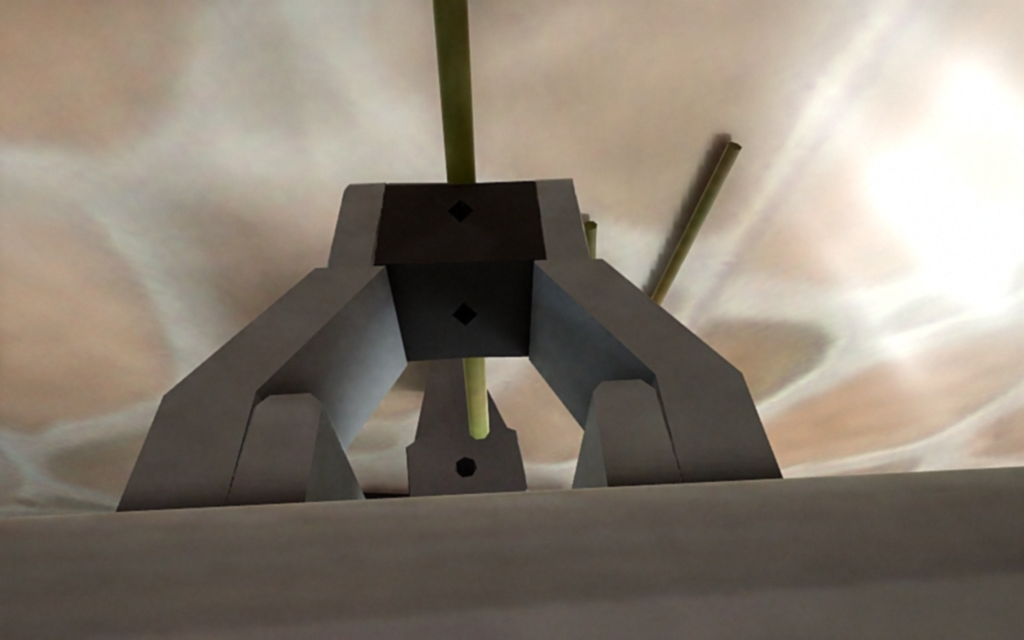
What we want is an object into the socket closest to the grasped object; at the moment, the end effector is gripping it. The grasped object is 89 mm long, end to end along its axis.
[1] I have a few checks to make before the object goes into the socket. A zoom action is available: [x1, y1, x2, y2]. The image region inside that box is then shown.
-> [370, 320, 590, 540]
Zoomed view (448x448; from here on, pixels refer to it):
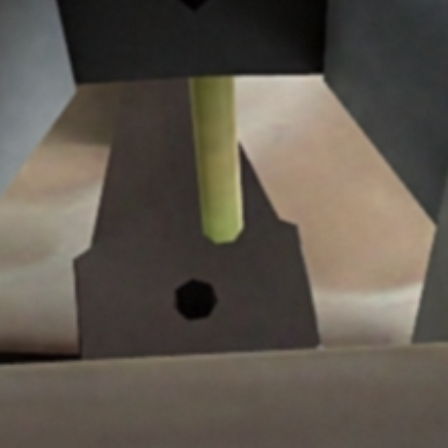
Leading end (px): (222, 226)
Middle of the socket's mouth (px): (195, 299)
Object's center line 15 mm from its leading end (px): (216, 131)
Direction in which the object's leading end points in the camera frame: [0.00, 0.71, 0.71]
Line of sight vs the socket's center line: 26.2°
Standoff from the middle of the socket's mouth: 21.0 mm
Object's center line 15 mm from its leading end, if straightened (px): (218, 142)
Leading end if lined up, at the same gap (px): (186, 204)
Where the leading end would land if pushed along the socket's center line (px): (226, 320)
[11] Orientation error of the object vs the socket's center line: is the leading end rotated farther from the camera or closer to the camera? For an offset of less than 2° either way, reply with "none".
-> Closer
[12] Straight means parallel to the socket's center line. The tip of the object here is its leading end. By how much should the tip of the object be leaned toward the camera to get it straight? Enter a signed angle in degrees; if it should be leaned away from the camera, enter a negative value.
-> -4.6°
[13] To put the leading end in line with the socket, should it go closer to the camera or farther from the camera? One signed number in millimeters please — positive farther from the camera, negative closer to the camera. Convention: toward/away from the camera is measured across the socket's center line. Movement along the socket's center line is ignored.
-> 2.8
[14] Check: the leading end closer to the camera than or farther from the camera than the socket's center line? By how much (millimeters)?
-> 2.8 mm closer
